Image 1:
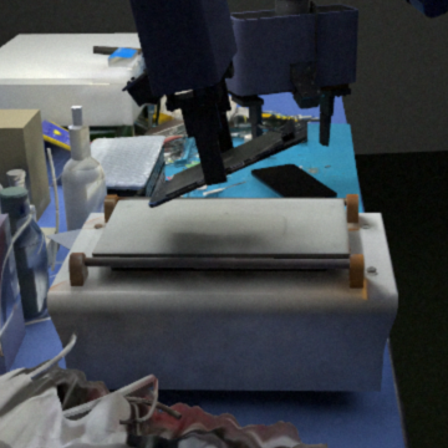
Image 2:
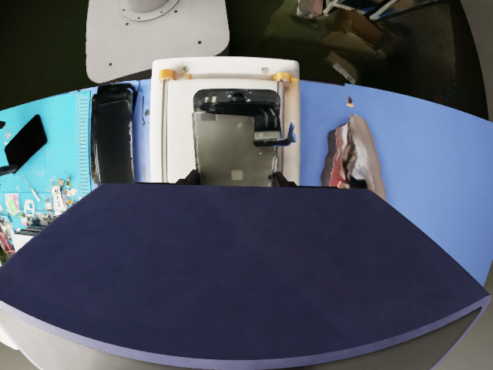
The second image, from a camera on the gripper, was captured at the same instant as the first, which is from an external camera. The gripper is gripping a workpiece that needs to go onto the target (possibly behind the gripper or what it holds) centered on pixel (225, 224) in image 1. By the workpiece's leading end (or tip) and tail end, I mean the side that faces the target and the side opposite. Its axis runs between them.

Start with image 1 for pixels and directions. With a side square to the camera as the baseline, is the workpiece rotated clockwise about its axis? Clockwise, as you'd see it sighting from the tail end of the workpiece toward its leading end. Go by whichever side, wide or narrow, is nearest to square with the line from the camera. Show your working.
Across its leading end, its midline runs from (154, 199) to (308, 130)
Square to the camera, that would run from (153, 203) to (306, 127)
So it's rolled about 11° clockwise
=> Yes
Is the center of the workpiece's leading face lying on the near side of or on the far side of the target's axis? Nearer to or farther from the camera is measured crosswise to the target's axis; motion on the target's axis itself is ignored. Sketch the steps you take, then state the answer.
Leading end at (229, 165), target at (225, 224)
Gap along the axis ≈ 52.8 mm
Pushed straight on, it lands at (231, 229)
Its miss has a component of 5.4 px to the near side
Scale that way ≈ 0.49 px/mm
Offset = 5.4 / 0.49 = 11.0 mm
=> Near side
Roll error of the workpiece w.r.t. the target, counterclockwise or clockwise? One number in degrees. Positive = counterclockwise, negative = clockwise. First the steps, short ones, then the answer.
Across its leading end, its midline runs from (154, 199) to (308, 130)
Matched to the target, that would run from (154, 199) to (308, 130)
So it's rolled about 0°
=> 0
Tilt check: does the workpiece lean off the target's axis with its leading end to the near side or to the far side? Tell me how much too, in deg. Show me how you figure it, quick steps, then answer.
If it were straight, the workpiece would be seen about 71° from end-on
It's seen about 78° from end-on
Its tail end leans 78 - 71 = 7° to the far side, so its leading end points to the near side
=> Near side, 7 deg
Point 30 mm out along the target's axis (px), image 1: (224, 188)
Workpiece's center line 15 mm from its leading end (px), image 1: (221, 148)
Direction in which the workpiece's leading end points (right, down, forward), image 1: [0.43, 0.85, 0.30]
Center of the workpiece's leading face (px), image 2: (236, 172)
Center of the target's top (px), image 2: (222, 172)
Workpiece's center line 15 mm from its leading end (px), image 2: (236, 182)
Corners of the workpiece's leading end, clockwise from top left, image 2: (193, 88), (280, 89), (267, 232), (204, 231)
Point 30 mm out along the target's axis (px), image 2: (222, 176)
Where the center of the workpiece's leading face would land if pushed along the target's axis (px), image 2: (233, 167)
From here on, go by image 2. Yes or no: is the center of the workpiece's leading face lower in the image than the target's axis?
No
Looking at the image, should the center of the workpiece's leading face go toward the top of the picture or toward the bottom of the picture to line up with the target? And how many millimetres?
Down, 5.4 mm
